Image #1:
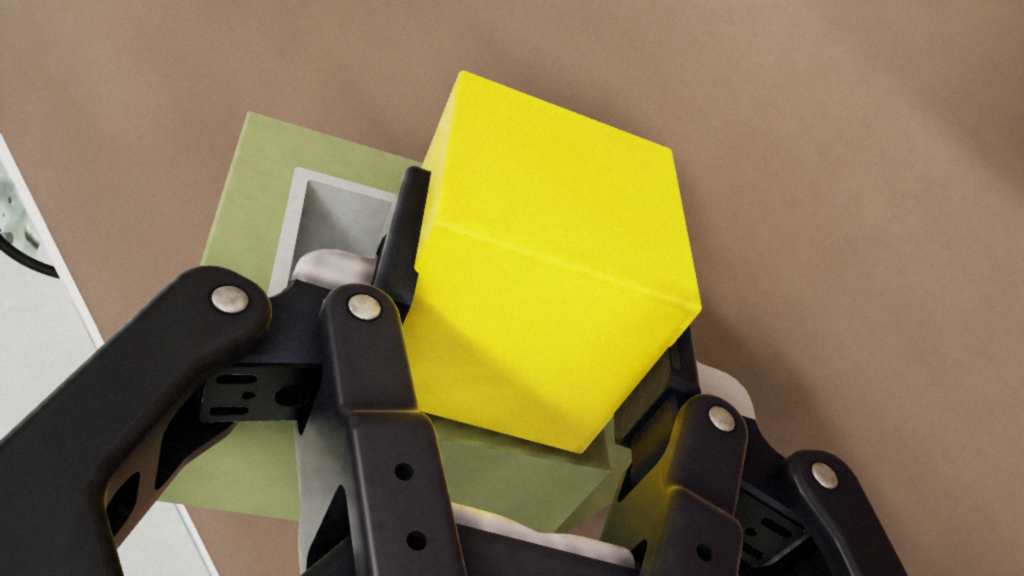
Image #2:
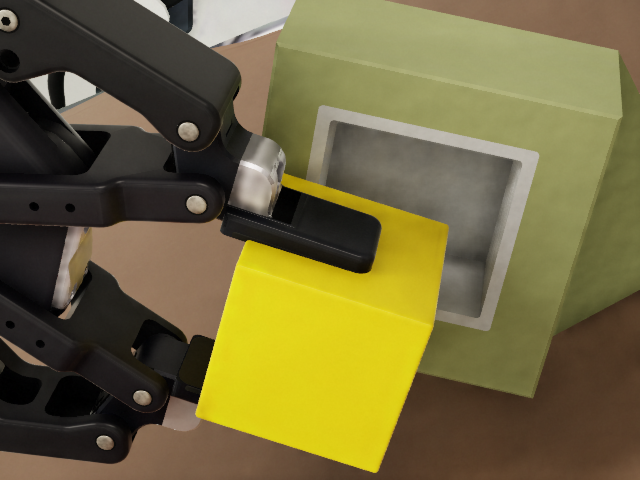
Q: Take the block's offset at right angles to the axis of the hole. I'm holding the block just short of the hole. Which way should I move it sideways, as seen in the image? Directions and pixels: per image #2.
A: Right.

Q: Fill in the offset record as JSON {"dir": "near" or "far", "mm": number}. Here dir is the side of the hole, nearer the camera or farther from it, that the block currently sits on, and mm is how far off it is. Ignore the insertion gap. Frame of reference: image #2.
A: {"dir": "far", "mm": 18.7}

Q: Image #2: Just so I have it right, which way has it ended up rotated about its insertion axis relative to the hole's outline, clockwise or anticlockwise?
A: Clockwise

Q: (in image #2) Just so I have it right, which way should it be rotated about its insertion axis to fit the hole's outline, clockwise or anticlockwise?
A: Anticlockwise
